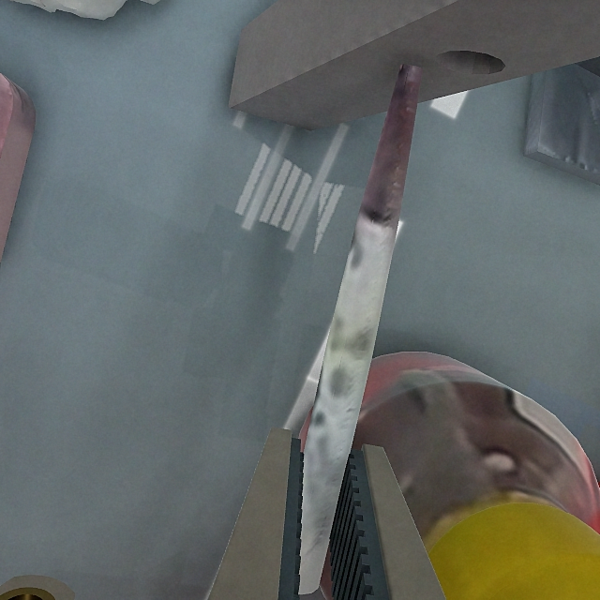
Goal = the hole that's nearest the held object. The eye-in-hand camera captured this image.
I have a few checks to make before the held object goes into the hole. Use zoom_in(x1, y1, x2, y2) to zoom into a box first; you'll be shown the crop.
zoom_in(230, 0, 560, 330)
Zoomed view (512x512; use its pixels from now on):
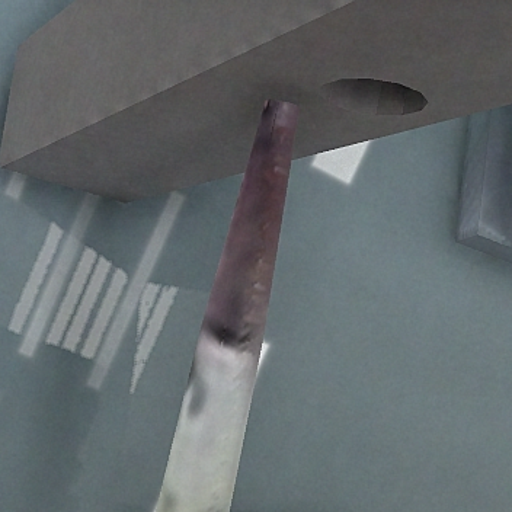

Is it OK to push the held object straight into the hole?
Not yet. Swing the held object's rear end 2° to the right and 8° nearer to the camera, pivoting on its leading end. Shift the held object 9 mm to the right. Then guide it straight in.
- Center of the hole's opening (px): (372, 97)
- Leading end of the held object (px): (282, 104)
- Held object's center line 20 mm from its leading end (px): (241, 287)
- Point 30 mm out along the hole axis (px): (317, 378)
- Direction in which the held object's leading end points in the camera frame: [0.19, -0.96, -0.22]
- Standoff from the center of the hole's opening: 1 mm
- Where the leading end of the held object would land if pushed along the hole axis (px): (284, 91)
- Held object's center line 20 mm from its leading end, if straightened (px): (247, 287)
